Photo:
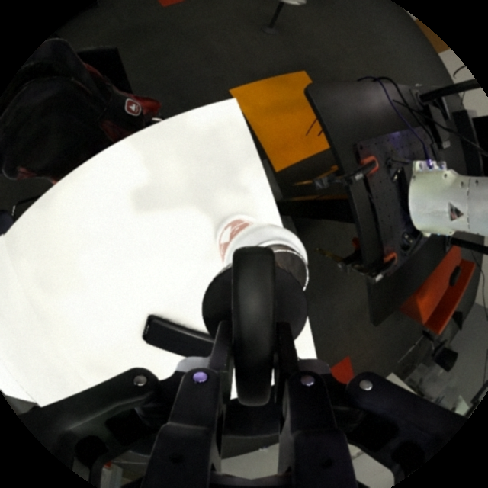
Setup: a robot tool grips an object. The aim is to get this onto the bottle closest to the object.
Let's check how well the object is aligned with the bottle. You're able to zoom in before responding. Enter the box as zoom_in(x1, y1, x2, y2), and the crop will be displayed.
zoom_in(100, 160, 350, 410)
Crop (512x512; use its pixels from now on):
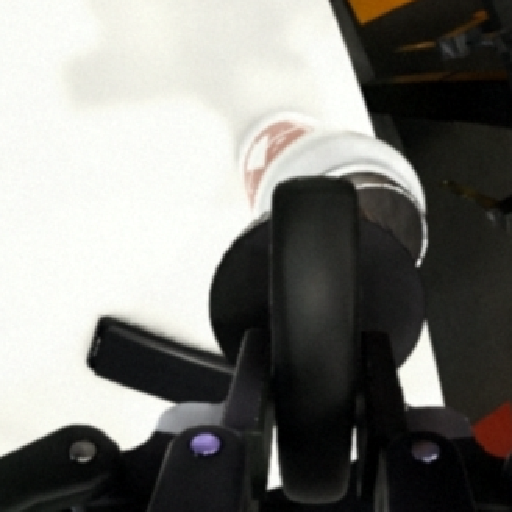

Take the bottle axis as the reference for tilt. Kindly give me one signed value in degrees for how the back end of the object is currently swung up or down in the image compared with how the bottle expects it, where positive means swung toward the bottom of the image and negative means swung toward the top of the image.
-5°

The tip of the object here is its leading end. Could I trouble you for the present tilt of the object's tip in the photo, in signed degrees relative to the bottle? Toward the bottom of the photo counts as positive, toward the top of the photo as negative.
+5°

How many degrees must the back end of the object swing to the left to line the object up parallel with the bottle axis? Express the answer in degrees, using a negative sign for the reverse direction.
-14

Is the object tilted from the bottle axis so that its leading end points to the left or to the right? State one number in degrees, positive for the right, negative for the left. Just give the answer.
14

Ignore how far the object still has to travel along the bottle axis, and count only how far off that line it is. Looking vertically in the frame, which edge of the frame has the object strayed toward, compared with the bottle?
The bottom edge

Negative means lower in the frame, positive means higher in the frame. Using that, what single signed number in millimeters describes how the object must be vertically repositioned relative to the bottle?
+3 mm
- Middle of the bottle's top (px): (370, 247)
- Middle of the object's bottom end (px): (317, 289)
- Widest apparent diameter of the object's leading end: 187 px
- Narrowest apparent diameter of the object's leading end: 170 px
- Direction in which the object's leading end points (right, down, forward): [0.06, -0.12, 0.99]
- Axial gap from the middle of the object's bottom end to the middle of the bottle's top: 27 mm
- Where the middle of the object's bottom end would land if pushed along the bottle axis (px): (302, 259)
